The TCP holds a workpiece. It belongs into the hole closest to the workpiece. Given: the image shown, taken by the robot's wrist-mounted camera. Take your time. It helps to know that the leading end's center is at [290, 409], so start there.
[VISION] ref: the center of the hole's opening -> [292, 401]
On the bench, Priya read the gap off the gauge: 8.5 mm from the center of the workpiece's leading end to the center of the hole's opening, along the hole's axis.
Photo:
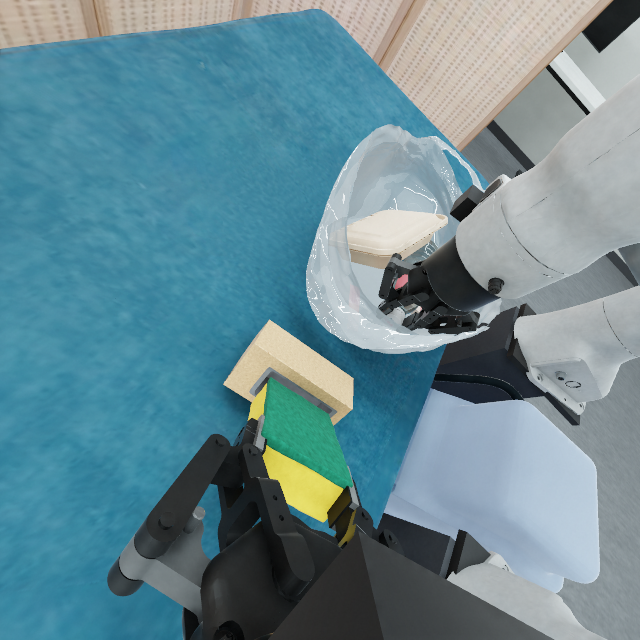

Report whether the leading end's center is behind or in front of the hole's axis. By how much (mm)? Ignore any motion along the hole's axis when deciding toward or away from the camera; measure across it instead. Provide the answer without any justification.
1.6 mm behind
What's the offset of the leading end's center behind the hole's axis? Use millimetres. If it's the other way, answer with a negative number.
+1.6
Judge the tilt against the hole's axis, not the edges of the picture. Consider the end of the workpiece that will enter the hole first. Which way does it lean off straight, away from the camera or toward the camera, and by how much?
Away from the camera, 20.9°
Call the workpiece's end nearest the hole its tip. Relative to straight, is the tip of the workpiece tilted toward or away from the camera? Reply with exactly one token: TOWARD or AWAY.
AWAY
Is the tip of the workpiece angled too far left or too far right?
Too far left
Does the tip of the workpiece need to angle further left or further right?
Further right
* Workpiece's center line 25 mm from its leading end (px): [291, 422]
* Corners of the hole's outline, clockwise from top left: [272, 370], [333, 410], [311, 430], [252, 393]
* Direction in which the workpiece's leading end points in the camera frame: [-0.13, -0.14, 0.98]
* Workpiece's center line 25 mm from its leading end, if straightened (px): [284, 429]
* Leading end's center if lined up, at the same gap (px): [290, 407]
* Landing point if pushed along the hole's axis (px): [292, 403]
